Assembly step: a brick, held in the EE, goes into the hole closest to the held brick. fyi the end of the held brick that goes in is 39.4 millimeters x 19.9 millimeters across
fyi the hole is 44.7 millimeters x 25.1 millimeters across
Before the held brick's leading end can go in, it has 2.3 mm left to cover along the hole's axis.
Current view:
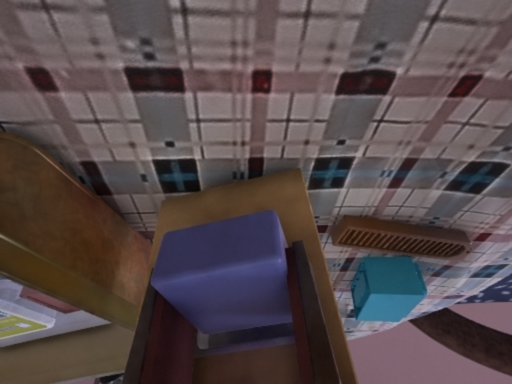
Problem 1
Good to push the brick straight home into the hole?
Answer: Not yet. Tilt the brick's tail end 6° down in the image, pivoting on its leading end. Then push it straight in.
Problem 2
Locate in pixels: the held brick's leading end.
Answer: (251, 303)
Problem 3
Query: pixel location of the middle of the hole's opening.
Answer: (251, 306)
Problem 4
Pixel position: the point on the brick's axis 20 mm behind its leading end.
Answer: (235, 277)
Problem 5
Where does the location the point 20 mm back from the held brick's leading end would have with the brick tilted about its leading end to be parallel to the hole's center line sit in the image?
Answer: (235, 283)
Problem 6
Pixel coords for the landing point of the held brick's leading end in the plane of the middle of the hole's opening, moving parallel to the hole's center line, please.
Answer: (252, 305)
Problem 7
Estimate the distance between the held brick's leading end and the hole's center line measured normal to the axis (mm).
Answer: 0.6
